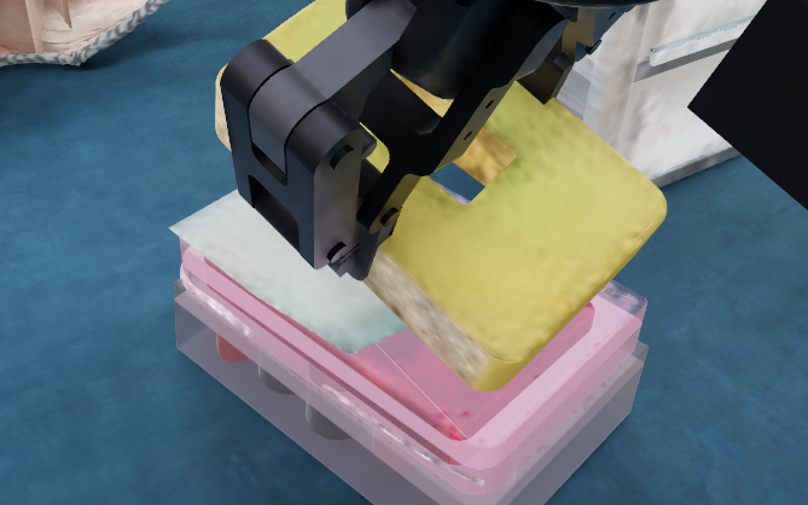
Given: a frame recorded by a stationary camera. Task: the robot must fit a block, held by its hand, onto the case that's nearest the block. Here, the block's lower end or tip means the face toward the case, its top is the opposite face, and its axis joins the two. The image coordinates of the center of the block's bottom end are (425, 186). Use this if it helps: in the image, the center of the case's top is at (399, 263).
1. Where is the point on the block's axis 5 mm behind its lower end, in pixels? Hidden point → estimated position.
(428, 178)

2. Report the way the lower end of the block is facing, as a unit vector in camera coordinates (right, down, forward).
[-0.15, 0.45, 0.88]

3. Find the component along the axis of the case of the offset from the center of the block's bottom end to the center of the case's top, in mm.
29

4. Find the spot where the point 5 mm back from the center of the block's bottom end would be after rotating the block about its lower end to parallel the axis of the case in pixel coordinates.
(426, 172)

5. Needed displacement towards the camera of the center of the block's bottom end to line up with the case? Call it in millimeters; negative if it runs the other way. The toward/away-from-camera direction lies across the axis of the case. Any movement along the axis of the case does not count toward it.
0

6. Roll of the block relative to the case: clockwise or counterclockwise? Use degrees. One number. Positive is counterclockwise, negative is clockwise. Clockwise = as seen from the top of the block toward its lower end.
-1

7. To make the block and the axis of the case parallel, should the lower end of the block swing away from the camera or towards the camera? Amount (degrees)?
22° towards

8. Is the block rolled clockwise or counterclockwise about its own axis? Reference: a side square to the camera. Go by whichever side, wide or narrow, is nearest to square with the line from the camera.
Clockwise

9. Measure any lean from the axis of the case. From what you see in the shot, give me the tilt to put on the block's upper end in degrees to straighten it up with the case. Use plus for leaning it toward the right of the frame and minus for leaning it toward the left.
-8°

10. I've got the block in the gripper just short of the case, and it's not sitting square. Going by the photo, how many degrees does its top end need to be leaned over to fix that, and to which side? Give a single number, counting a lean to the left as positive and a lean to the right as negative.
8°

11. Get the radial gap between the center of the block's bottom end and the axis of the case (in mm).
6
